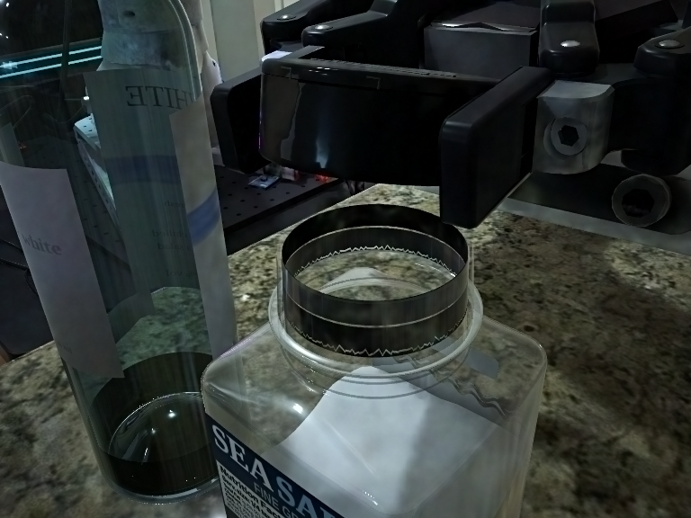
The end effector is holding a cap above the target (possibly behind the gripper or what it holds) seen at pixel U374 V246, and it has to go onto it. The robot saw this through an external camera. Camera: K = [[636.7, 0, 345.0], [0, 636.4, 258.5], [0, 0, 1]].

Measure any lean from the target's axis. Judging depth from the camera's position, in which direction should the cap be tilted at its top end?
Toward the camera's position
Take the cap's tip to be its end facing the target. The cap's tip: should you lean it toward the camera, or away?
away
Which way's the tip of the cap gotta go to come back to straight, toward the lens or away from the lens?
Away
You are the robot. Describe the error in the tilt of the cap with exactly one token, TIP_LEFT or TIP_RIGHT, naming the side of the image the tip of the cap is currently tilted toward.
TIP_LEFT
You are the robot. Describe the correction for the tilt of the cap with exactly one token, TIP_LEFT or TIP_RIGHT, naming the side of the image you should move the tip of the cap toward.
TIP_RIGHT
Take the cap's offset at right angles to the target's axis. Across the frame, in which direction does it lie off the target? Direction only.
right
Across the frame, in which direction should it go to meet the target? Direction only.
left
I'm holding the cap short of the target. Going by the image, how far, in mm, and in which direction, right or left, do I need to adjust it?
0.6 mm, left
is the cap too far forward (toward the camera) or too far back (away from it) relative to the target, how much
too far back, 2.4 mm
